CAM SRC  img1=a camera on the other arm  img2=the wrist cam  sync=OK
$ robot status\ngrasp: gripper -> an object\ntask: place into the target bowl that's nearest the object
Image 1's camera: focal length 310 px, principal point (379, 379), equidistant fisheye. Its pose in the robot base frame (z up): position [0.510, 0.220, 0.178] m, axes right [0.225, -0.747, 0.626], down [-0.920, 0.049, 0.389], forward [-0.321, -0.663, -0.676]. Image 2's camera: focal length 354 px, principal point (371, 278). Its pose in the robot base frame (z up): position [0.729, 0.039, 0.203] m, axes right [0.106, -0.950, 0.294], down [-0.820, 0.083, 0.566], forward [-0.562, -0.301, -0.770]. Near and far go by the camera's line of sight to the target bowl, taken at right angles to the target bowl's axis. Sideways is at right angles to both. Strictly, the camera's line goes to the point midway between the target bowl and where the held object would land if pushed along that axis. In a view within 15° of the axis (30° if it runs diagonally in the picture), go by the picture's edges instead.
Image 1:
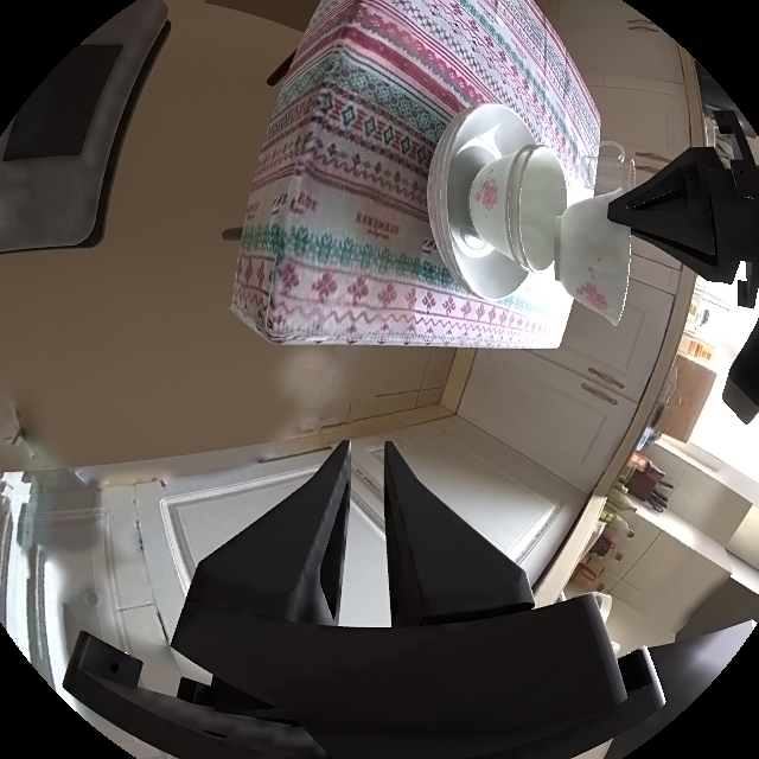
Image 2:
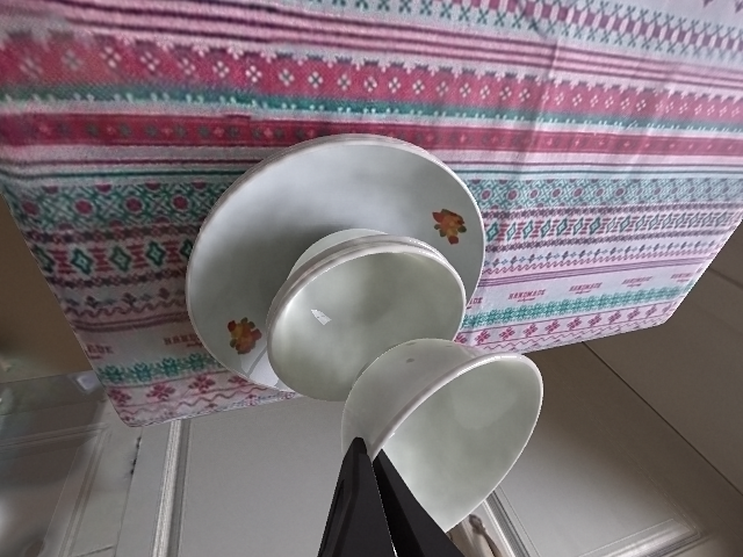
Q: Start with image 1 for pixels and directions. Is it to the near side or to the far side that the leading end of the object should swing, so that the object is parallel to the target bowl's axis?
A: Far side

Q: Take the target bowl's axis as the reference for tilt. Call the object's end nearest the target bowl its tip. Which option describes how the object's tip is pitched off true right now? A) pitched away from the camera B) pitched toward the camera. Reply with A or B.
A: B

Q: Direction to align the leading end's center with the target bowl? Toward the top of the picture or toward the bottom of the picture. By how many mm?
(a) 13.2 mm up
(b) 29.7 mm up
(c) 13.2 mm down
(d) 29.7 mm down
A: b

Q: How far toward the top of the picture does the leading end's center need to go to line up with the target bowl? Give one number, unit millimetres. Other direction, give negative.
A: 29.7

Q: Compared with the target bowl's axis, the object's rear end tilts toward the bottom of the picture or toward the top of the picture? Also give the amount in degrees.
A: Up, 6 deg

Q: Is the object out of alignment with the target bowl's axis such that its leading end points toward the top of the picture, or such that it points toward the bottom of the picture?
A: Down

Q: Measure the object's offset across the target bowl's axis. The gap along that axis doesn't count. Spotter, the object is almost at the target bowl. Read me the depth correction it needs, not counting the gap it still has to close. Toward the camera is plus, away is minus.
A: +1.4 mm

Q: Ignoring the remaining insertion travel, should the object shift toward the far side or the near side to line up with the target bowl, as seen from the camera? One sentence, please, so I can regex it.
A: It should shift toward the near side.
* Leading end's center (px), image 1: (557, 248)
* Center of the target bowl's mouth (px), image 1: (547, 210)
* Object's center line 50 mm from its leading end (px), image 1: (616, 256)
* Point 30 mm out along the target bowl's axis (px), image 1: (582, 216)
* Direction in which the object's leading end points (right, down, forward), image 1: [-0.79, -0.21, 0.57]
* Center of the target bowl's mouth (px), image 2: (373, 336)
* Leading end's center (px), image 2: (391, 384)
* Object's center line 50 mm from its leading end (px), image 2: (452, 453)
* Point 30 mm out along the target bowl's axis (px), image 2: (393, 380)
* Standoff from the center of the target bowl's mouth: 11.3 mm
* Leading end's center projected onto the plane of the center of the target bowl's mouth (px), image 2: (385, 368)
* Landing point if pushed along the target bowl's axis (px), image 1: (544, 245)
